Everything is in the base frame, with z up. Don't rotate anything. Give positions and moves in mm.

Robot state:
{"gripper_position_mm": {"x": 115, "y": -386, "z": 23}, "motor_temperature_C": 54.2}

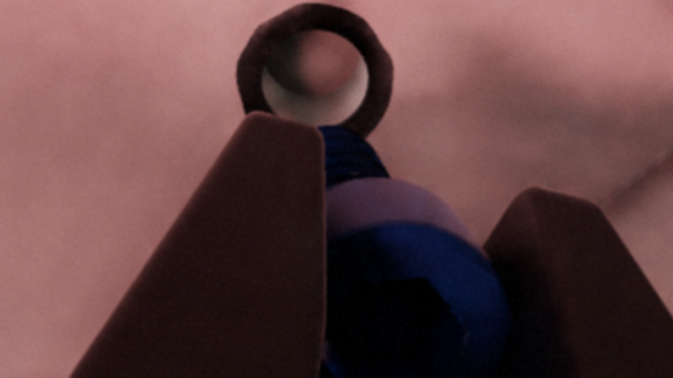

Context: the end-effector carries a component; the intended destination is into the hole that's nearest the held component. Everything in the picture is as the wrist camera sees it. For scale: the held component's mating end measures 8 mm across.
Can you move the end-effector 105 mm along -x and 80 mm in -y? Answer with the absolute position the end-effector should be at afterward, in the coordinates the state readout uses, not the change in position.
{"x": 10, "y": -466, "z": 23}
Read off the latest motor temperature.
54.2 C
